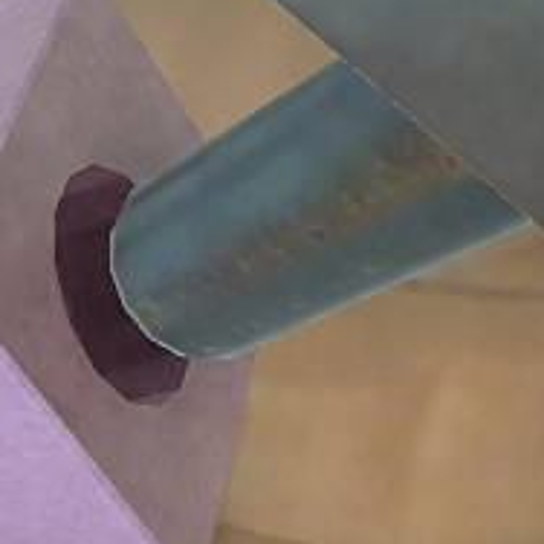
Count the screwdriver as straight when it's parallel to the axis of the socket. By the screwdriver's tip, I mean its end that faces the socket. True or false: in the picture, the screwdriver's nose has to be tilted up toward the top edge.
True
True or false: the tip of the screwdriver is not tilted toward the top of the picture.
True
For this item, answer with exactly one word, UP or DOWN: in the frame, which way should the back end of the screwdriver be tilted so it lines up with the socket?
DOWN
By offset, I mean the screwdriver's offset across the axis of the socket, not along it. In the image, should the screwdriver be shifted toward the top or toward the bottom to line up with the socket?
Toward the top
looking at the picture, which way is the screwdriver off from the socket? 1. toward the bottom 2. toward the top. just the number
1
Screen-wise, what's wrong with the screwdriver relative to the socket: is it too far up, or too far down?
It's too far down on the screen.
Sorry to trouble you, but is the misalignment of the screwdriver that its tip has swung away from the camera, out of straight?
Yes
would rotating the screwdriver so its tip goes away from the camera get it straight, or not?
no
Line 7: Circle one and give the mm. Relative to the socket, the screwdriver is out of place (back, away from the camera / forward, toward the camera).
Back, away from the camera, 4.3 mm
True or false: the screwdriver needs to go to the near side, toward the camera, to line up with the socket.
True
